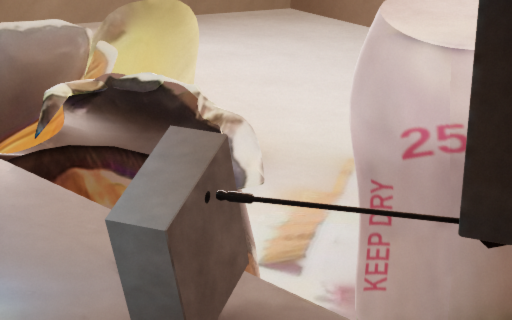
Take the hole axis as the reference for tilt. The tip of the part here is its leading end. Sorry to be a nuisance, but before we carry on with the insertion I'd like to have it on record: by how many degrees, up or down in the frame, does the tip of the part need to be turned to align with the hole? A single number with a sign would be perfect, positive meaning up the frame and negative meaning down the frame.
+3.5°

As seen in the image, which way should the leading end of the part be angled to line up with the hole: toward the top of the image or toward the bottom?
top

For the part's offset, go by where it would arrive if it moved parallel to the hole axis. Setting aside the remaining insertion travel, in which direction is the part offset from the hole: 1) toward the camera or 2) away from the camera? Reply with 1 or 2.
1

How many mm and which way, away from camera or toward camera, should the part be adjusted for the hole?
7.0 mm away from the camera.

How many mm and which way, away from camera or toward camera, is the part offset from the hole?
7.0 mm toward the camera.

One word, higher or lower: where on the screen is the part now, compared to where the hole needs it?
higher

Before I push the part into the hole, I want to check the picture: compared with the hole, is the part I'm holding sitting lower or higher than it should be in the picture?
higher

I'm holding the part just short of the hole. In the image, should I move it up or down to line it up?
down
